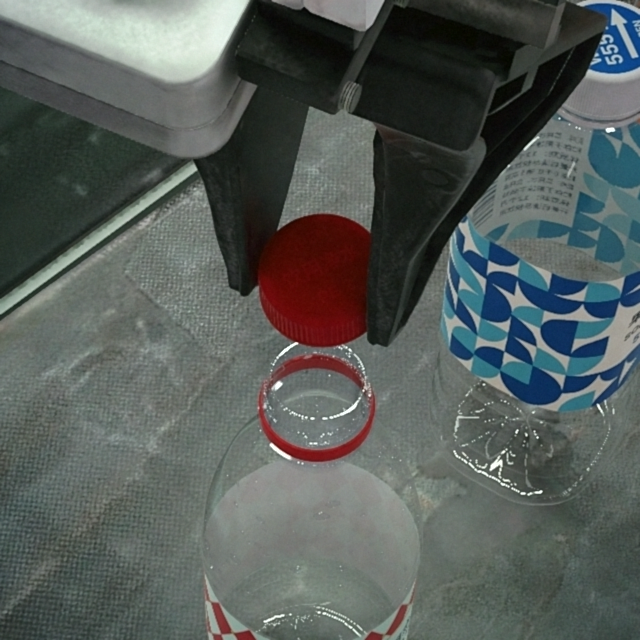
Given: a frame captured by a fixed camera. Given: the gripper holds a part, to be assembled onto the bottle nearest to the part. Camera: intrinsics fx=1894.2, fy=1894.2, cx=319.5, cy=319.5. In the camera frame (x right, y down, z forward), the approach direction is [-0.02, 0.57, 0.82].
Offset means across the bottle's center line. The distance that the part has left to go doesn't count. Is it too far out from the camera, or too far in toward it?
Too far out from the camera, 1.6 mm.
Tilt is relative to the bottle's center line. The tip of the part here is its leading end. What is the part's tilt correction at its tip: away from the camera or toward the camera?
The tip needs 9° toward the camera.
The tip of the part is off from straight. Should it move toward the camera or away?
toward
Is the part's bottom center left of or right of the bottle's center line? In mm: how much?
0.4 mm right
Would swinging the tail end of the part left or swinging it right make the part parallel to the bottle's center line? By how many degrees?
4° right
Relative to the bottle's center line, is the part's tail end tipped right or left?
Left
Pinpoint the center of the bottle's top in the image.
(318, 378)
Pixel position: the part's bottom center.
(323, 289)
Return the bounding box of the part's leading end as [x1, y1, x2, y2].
[259, 233, 387, 347]
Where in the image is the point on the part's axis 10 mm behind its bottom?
(321, 268)
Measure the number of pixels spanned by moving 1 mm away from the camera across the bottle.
3.6
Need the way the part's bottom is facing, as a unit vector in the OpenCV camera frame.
[0.05, 0.44, 0.90]
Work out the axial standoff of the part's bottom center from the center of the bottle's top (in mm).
33.9
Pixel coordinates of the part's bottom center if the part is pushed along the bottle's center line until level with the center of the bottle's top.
(320, 372)
